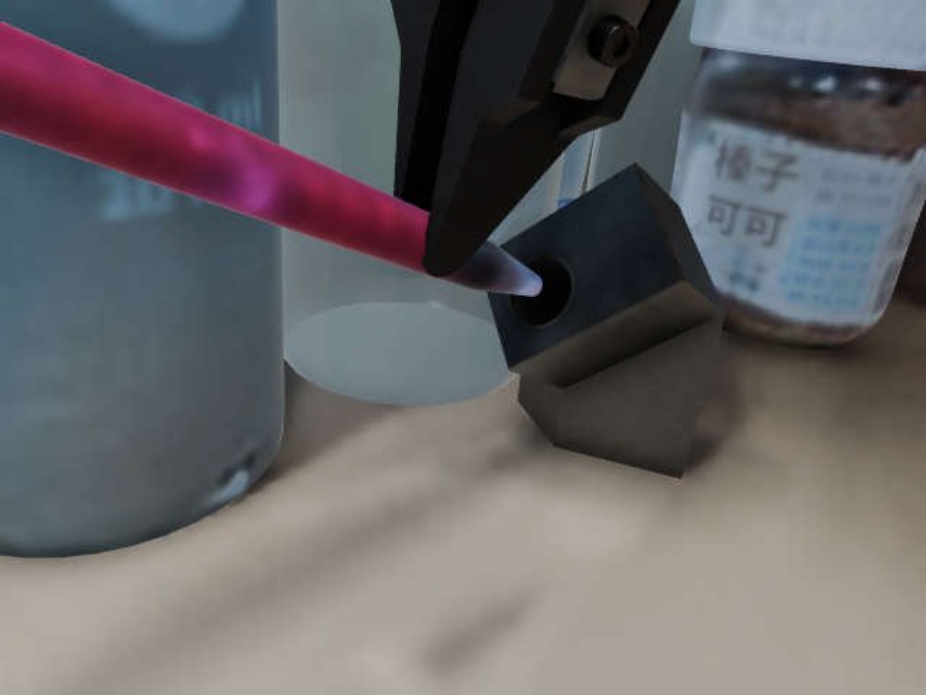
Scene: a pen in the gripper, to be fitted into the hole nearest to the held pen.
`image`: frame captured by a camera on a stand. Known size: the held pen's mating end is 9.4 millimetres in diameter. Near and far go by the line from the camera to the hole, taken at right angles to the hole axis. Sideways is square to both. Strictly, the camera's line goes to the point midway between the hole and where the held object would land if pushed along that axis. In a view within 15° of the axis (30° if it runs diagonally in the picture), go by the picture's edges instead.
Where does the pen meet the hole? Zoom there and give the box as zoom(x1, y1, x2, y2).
zoom(460, 230, 630, 400)
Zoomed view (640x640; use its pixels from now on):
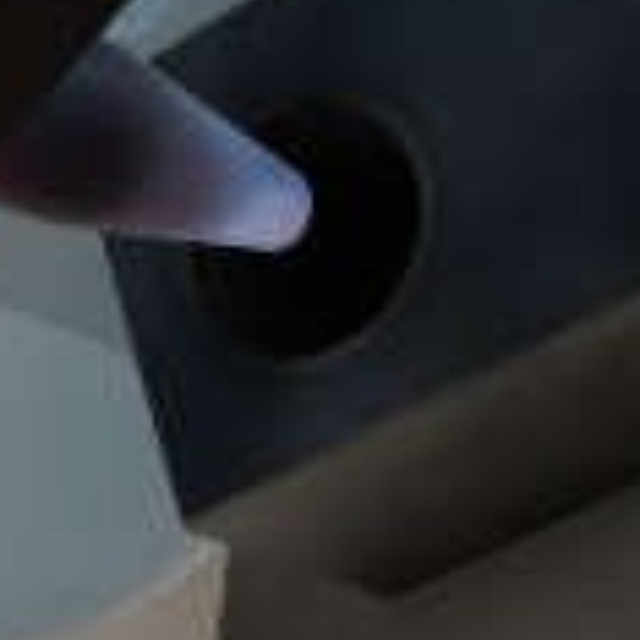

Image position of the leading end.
(277, 209)

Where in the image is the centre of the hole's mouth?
(302, 229)

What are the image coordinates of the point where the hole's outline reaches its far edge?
(208, 180)

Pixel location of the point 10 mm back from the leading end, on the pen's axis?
(168, 167)

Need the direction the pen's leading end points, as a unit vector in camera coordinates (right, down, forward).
[0.62, 0.15, 0.77]

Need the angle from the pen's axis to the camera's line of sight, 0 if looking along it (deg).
36 deg

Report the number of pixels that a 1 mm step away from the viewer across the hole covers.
15.1

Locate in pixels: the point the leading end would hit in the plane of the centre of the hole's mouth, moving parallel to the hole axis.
(307, 225)

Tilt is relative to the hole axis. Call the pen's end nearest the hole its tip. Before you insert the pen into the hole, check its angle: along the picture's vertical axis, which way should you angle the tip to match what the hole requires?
Down

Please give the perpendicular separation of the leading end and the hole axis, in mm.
0 mm
